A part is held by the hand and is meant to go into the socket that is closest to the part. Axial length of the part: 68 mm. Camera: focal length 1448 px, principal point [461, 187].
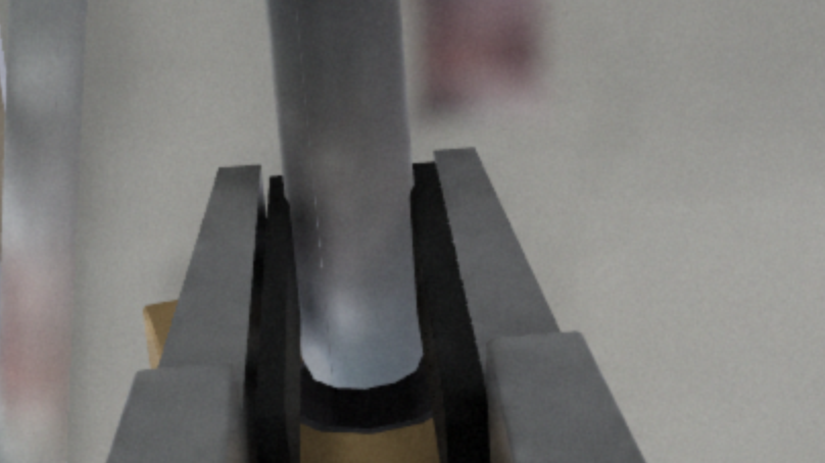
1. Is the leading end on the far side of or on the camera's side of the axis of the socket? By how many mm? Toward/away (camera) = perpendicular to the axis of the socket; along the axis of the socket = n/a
Far side, 3.7 mm
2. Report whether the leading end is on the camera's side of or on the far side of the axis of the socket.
Far side
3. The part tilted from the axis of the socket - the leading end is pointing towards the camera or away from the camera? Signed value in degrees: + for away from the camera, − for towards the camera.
0.0
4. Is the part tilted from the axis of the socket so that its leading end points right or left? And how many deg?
Right, 0.4°
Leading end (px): [365, 366]
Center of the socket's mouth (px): [370, 385]
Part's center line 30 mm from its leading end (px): [338, 68]
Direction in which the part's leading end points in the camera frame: [0.06, 0.94, 0.34]
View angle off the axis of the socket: 62.4°
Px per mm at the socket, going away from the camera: 4.9
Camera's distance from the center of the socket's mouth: 13.9 cm
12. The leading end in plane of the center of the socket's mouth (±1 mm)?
Yes
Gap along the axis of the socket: 0.2 mm
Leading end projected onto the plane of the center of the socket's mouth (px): [365, 368]
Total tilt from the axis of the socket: 0.4°
